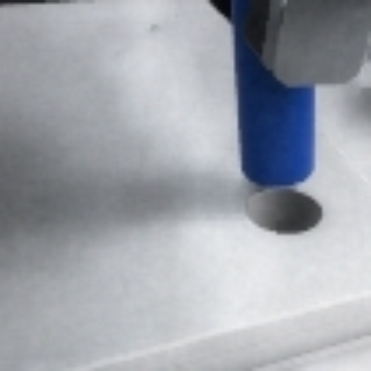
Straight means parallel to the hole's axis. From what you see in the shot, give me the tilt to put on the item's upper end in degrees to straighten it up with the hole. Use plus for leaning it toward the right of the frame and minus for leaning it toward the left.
5°
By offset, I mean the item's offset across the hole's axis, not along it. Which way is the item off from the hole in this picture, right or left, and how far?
Left, 2.3 mm
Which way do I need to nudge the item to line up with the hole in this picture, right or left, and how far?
Right, 2.3 mm
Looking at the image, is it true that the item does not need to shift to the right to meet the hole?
No
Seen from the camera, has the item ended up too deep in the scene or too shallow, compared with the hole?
Too deep
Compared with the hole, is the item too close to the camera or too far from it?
Too far
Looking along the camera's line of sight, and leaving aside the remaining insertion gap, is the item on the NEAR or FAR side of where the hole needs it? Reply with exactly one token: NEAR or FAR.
FAR
